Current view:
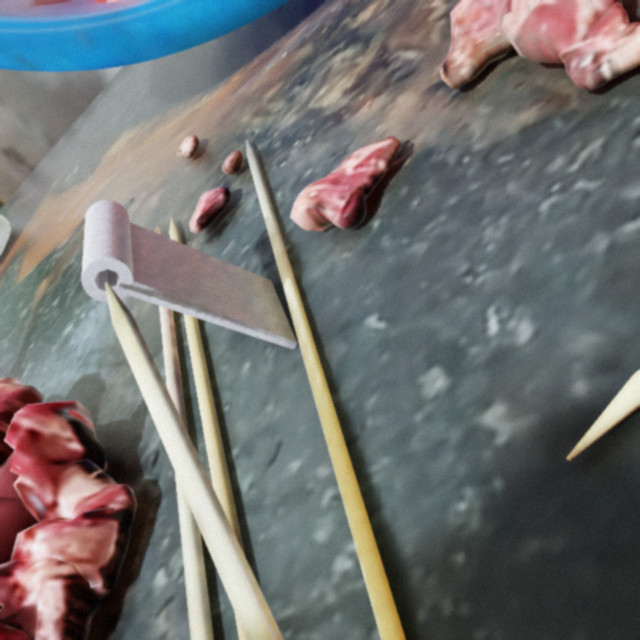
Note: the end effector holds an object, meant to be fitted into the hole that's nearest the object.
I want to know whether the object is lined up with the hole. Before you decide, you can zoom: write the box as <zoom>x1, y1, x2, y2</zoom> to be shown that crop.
<zoom>50, 250, 160, 360</zoom>
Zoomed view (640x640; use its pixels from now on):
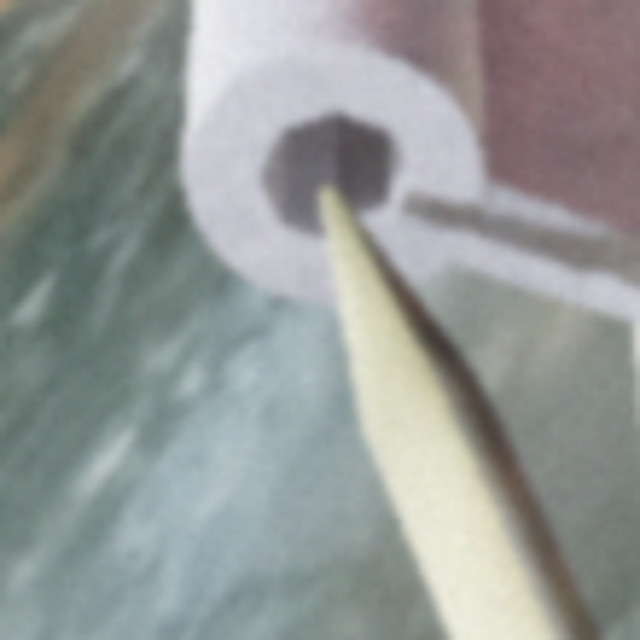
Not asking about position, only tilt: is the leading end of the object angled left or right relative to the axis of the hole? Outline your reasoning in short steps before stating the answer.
Leading end at x=328, y=193
20 mm back along its center line: x=459, y=485
If it were straight, that would be at x=328, y=441
The difference has a component of 131.0 px right
At about 28.52 px/mm, that's 131.0 / 28.52 = 4.6 mm
Its rear end leans asin(4.6 / 20) = 13° that way, so its leading end points left
So: Left
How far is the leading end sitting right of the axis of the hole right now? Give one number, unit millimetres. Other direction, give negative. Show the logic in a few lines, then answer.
Leading end at x=328, y=193, hole at x=336, y=178
Gap along the axis ≈ 1.2 mm
Pushed straight in, it lands at x=328, y=180
Its miss has a component of 7.6 px left
Scale that way ≈ 25.94 px/mm
Offset = 7.6 / 25.94 = 0.3 mm
So: -0.3
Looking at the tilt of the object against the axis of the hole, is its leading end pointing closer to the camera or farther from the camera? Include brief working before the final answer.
Leading end at x=328, y=193
20 mm back along its center line: x=459, y=485
If it were straight, that would be at x=328, y=441
The difference has a component of 54.4 px farther from the camera
At about 23.87 px/mm, that's 54.4 / 23.87 = 2.3 mm
Its rear end leans asin(2.3 / 20) = 7° that way, so its leading end points closer to the camera
So: Closer
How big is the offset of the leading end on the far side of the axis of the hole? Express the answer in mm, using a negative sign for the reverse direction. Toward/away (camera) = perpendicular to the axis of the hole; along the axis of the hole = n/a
0.1
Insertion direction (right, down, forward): [-0.24, -0.49, 0.84]
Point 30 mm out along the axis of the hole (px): x=337, y=566
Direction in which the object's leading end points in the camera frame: [-0.44, -0.57, 0.69]
